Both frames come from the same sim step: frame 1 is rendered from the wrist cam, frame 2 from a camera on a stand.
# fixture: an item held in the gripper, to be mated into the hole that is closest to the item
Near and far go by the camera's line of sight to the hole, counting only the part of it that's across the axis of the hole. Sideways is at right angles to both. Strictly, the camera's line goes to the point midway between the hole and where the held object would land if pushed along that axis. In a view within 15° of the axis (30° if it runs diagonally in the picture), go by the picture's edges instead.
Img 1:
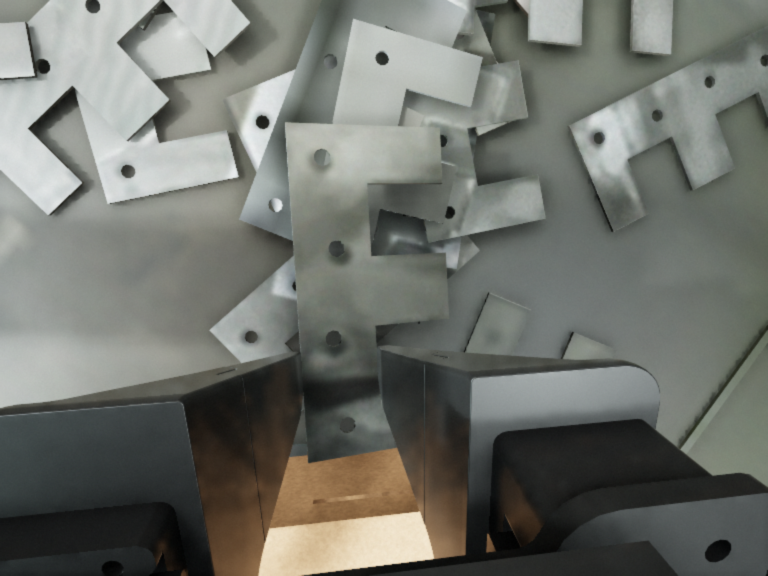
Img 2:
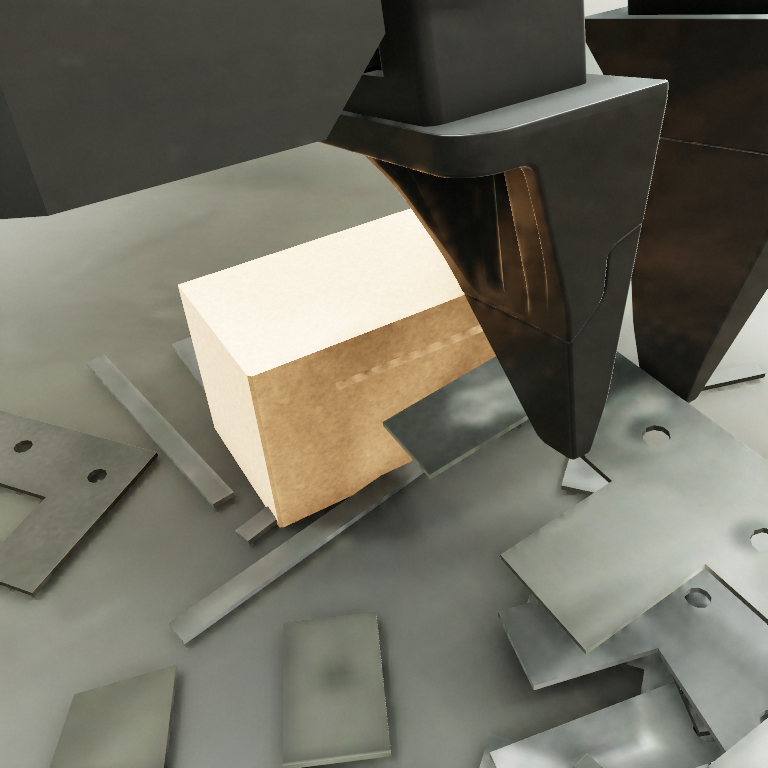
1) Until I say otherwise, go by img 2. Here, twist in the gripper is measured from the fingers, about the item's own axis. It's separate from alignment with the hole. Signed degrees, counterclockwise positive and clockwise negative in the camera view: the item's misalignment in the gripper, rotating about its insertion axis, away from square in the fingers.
9°
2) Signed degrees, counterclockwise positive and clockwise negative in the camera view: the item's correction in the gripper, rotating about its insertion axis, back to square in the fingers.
-9°
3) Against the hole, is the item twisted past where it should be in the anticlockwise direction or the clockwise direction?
anticlockwise
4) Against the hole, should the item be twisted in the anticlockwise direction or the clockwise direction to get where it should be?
clockwise
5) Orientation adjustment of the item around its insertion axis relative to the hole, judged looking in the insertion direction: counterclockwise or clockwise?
clockwise
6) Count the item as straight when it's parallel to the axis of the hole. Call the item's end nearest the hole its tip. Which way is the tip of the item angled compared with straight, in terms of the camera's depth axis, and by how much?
Toward the camera, 2°
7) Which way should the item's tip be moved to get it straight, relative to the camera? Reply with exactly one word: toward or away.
away
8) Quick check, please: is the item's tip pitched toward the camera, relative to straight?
Yes
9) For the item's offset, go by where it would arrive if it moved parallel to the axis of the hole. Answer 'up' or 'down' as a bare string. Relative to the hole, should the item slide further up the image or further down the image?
down
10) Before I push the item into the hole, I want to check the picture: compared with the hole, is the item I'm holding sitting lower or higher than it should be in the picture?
higher
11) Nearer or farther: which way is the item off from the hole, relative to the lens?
Nearer
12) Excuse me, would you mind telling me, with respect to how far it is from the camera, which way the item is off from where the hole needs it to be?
Too near the camera
